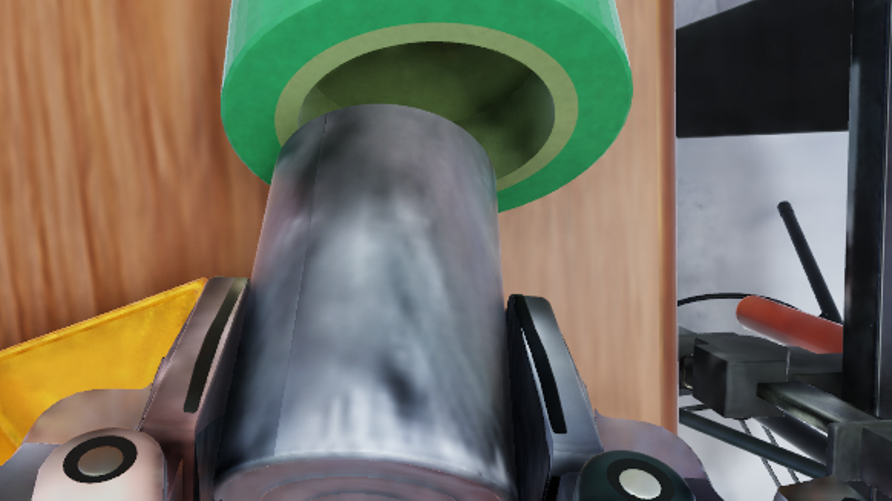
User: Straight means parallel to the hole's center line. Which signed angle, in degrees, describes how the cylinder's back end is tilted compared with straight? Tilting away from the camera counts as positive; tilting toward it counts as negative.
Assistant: -11°
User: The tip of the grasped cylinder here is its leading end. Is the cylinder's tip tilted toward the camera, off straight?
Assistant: No.
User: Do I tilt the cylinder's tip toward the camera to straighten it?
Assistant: Yes.
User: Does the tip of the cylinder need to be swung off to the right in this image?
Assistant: No.
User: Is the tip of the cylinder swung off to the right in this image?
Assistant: Yes.
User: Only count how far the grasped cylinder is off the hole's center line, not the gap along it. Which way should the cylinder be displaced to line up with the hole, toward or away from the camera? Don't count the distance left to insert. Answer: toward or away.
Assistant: toward
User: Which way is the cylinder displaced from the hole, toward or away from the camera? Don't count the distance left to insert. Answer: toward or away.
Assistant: away
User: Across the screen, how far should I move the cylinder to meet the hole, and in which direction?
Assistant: 8.2 mm to the right
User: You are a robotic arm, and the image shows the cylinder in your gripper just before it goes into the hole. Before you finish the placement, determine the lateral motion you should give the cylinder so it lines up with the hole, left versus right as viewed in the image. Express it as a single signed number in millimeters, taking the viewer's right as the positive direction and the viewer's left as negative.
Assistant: +8.2 mm
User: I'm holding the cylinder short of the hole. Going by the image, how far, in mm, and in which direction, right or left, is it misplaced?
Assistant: 8.2 mm, left
